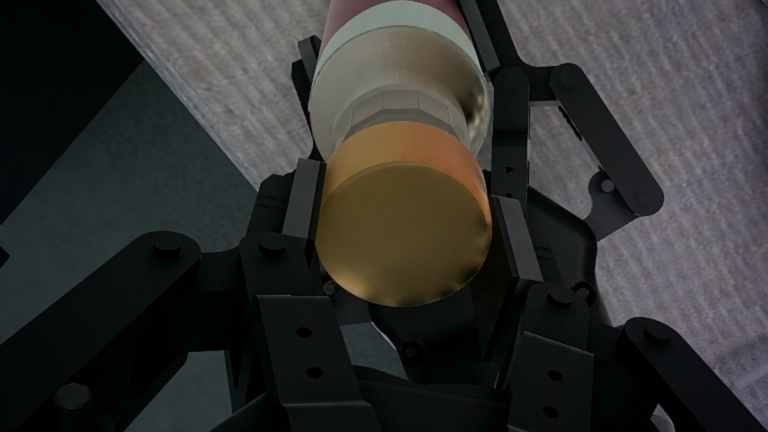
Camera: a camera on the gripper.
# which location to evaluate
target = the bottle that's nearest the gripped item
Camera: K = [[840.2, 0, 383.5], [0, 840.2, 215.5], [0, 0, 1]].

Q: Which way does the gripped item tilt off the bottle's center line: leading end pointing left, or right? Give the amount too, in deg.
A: 0°
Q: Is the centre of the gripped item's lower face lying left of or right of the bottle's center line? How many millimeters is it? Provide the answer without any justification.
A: 0 mm
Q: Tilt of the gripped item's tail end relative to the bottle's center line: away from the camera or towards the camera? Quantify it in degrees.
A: 4° away
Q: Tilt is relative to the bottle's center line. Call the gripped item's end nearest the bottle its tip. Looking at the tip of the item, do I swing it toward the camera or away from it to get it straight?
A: Away
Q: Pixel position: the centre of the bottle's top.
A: (401, 171)
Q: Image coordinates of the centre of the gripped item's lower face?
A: (401, 196)
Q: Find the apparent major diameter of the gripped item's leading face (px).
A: 168
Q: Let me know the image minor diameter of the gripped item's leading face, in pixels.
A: 144
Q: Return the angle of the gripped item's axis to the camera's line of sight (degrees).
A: 30
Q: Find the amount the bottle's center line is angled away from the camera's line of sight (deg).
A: 25
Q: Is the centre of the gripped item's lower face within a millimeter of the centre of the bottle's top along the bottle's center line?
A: no
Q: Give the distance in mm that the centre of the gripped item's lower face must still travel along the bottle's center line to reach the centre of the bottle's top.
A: 13 mm
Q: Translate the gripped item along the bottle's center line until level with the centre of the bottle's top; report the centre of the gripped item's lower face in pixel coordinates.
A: (401, 174)
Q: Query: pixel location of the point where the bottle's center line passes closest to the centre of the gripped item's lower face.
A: (402, 194)
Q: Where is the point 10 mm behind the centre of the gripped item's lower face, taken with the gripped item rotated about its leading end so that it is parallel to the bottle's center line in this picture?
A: (402, 216)
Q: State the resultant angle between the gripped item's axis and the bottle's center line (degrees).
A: 4
